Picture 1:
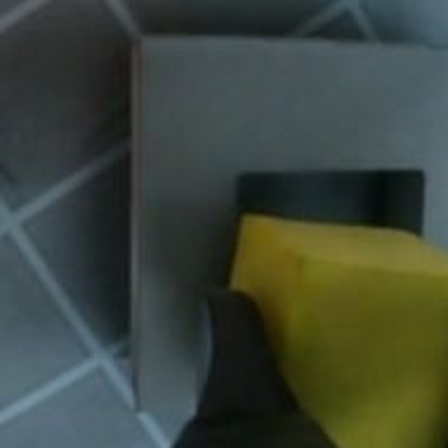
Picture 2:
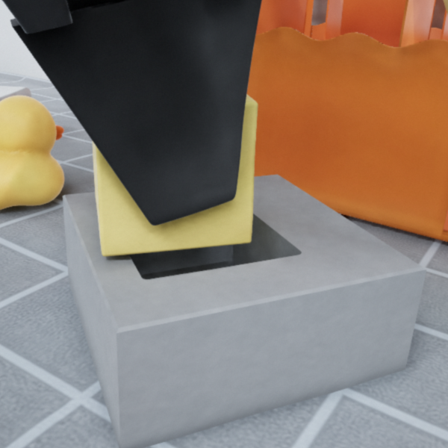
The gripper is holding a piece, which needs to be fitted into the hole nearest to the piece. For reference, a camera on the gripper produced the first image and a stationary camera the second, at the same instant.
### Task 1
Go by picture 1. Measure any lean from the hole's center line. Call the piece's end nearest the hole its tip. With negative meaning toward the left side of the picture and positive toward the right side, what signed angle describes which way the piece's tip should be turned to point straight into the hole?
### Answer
+2°
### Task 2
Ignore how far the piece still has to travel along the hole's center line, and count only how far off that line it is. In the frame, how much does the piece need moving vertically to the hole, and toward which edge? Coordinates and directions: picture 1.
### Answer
7.0 mm, toward the top edge
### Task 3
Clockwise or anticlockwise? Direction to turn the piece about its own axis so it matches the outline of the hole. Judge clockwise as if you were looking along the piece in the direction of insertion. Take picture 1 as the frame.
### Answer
anticlockwise
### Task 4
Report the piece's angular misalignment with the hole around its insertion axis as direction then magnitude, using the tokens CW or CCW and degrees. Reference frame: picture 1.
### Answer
CW 8
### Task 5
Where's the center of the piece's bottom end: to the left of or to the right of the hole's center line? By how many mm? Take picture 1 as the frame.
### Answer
4.5 mm left
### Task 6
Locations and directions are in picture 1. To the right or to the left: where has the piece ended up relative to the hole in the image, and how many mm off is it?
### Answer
To the left, 4.5 mm
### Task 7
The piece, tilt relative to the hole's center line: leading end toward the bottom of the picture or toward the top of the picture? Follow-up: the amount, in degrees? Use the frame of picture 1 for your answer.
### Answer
1 deg up
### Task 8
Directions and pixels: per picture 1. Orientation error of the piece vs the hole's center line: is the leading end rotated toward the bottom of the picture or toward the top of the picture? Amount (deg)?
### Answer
1 deg up
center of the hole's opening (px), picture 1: (330, 270)
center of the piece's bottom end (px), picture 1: (309, 309)
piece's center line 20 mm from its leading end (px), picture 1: (344, 343)
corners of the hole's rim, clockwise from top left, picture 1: (235, 168), (426, 169), (411, 361), (228, 370)
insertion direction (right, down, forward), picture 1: [0.02, -0.11, 0.99]
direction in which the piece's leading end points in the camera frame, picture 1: [-0.01, -0.14, 0.99]
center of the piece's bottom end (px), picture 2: (167, 220)
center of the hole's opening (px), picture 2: (198, 232)
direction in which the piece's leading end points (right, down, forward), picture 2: [-0.04, 0.91, 0.40]
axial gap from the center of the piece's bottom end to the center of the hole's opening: 2.5 mm
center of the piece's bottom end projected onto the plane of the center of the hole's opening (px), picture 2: (167, 228)
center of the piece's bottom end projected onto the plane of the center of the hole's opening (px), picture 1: (306, 305)
